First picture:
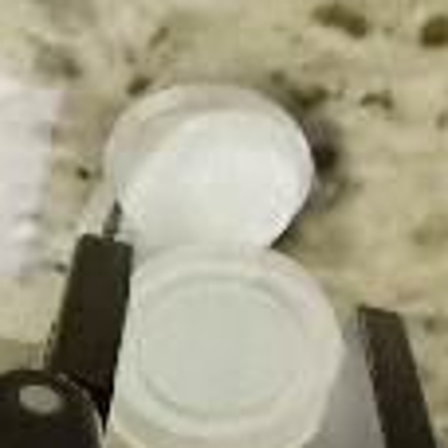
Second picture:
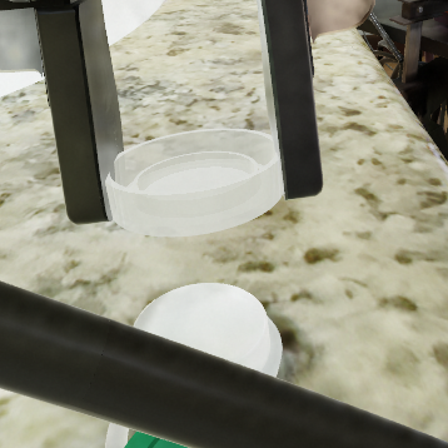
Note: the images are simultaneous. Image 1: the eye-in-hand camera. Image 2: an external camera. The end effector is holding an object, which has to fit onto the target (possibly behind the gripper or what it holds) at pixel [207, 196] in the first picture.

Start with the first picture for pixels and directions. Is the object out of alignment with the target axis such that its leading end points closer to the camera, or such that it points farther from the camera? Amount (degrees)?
Farther, 10 degrees
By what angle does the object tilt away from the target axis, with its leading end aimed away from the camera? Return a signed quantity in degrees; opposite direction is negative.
+10
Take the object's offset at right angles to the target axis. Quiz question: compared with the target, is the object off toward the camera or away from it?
Away from it
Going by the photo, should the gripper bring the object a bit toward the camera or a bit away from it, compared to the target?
A bit toward the camera, 3 mm.
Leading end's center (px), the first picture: x=218, y=344
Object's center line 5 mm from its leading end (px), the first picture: x=218, y=364
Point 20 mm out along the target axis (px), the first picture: x=206, y=276
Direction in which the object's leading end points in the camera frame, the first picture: [-0.07, -0.23, 0.97]
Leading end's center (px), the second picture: x=198, y=195
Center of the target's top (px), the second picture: x=199, y=324
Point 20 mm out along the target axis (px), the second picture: x=191, y=240
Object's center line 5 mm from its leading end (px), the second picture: x=195, y=168
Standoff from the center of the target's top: 31 mm
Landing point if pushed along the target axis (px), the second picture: x=211, y=331
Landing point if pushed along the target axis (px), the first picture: x=218, y=211
